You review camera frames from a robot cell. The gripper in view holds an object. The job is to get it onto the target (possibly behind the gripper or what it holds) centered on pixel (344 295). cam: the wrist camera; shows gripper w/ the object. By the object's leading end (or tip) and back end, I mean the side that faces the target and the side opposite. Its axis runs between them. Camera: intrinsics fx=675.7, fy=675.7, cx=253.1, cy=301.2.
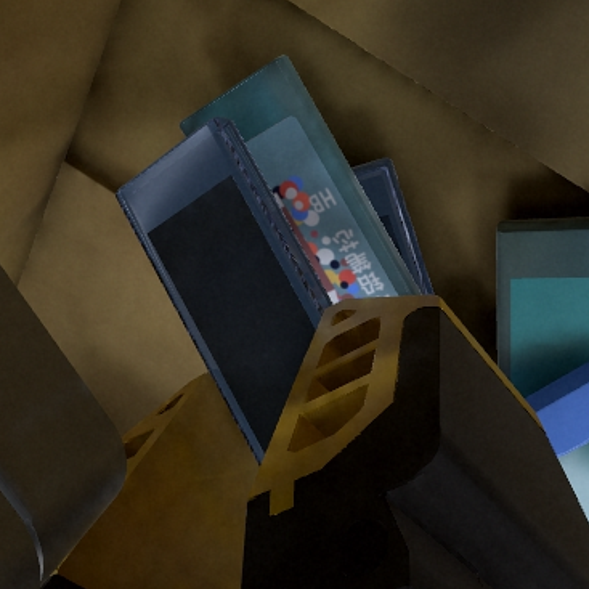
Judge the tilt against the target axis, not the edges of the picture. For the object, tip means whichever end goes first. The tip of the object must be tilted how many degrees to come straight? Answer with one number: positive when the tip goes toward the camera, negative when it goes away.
+13°

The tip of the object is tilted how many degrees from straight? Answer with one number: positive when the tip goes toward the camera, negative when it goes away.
-13°

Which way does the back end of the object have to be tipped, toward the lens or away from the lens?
Away from the lens

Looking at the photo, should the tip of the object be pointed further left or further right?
It should be pointed further left.

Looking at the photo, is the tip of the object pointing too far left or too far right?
It's pointing too far right.

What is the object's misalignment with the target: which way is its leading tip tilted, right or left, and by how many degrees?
Right, 12 degrees

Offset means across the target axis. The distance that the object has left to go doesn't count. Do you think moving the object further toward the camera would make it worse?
No

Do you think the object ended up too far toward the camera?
No

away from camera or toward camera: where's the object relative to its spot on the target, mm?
away from camera, 2.9 mm

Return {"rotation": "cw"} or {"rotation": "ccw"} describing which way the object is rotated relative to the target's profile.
{"rotation": "ccw"}

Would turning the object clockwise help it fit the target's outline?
Yes.

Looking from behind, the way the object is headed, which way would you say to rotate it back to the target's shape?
Clockwise.

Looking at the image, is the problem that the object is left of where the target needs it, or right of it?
It's left of it.

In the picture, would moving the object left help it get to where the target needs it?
No
